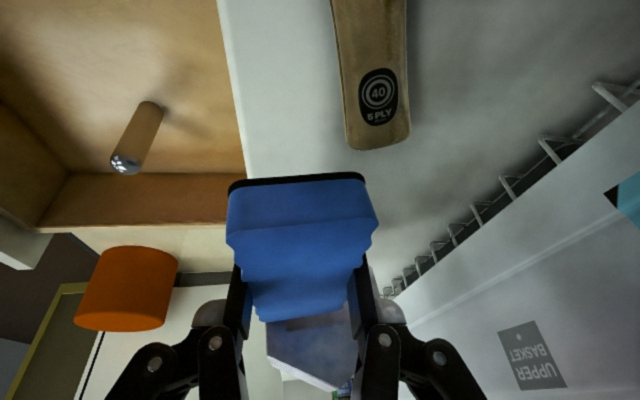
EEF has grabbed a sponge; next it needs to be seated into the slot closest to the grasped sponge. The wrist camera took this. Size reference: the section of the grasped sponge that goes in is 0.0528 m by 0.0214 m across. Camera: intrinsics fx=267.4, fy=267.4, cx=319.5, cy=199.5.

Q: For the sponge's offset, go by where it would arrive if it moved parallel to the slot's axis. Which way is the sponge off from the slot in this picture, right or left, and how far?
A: Left, 16.4 mm
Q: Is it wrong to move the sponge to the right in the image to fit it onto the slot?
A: No
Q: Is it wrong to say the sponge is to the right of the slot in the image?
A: Yes
